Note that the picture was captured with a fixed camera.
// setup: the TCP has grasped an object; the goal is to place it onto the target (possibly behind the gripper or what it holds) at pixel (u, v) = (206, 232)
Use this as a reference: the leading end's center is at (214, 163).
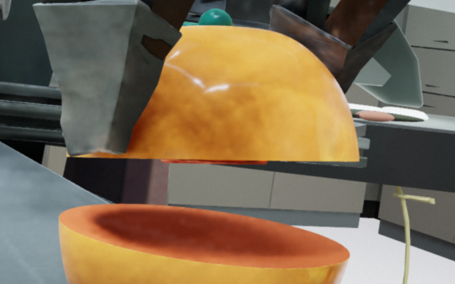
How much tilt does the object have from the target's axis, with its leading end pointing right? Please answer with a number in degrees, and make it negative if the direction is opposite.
7

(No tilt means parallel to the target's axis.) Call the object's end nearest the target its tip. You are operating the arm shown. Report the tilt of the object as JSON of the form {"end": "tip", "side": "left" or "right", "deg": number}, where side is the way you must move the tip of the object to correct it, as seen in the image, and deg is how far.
{"end": "tip", "side": "left", "deg": 7}

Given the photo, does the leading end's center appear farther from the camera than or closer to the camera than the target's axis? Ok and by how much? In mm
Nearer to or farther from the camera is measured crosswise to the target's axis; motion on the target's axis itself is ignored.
0.2 mm farther

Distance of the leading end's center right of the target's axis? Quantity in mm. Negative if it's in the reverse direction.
-0.3

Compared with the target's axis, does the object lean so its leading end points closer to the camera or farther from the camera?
Closer
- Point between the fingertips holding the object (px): (185, 148)
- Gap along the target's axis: 14.4 mm
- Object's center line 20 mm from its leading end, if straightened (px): (227, 67)
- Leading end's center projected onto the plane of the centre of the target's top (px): (204, 232)
